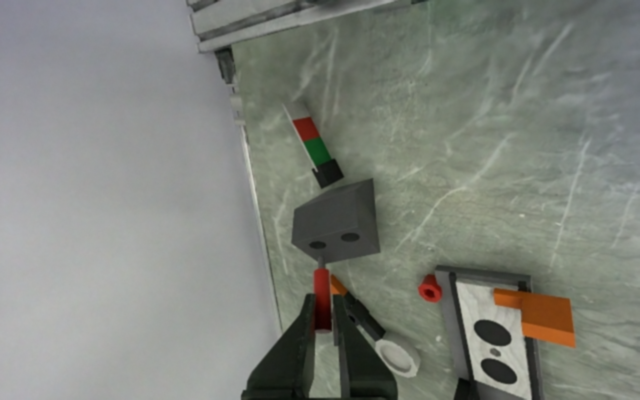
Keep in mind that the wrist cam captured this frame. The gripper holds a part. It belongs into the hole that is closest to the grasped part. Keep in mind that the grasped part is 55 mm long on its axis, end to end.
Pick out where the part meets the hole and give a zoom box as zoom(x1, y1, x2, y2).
zoom(270, 220, 370, 320)
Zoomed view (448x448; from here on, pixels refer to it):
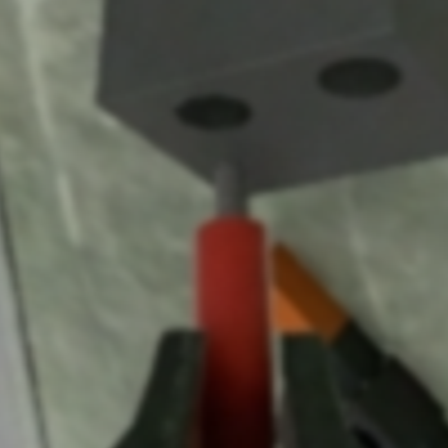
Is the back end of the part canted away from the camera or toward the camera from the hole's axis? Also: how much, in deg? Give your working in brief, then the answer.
If it were straight, the part would be seen about 66° from end-on
It's seen about 63° from end-on
Its back end leans 66 - 63 = 3° toward the camera, so its leading end points away from the camera
=> toward, 3 degrees
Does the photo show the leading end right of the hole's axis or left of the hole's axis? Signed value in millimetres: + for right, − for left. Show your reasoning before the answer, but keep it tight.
Leading end at (231, 162), hole at (214, 113)
Gap along the axis ≈ 10.4 mm
Pushed straight in, it lands at (232, 110)
Its miss has a component of 18.1 px right
Scale that way ≈ 5.36 px/mm
Offset = 18.1 / 5.36 = 3.4 mm
=> 3.4
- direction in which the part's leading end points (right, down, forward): [-0.01, -0.76, 0.65]
